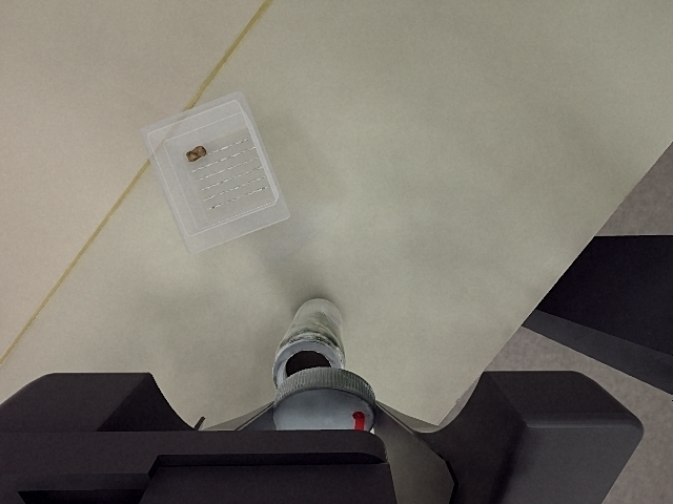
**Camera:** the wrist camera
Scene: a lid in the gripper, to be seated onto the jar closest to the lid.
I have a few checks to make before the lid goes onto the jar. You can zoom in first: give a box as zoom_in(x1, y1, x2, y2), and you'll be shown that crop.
zoom_in(200, 280, 400, 480)
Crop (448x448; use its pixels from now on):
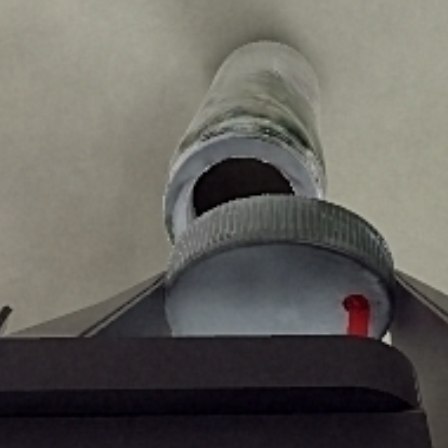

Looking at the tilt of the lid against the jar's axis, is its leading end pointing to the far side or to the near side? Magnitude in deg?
24.9° to the near side

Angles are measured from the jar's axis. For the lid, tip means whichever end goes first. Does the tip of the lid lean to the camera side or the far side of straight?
It leans to the camera side, by 24.9°.

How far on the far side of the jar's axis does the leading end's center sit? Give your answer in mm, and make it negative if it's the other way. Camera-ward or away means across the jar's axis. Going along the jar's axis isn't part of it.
-2.9

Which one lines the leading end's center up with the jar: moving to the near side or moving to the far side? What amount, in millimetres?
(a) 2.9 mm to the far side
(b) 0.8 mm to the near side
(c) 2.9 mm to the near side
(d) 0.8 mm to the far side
a

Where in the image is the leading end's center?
(281,268)

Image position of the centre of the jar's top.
(242,213)

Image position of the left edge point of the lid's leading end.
(169,260)

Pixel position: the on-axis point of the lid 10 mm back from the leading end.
(280,311)

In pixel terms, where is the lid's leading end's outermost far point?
(268,332)

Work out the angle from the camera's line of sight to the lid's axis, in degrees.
56.8

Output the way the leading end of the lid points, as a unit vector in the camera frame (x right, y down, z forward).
[0.00, -0.46, 0.89]

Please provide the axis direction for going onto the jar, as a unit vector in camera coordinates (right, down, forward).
[-0.01, -0.04, 1.00]
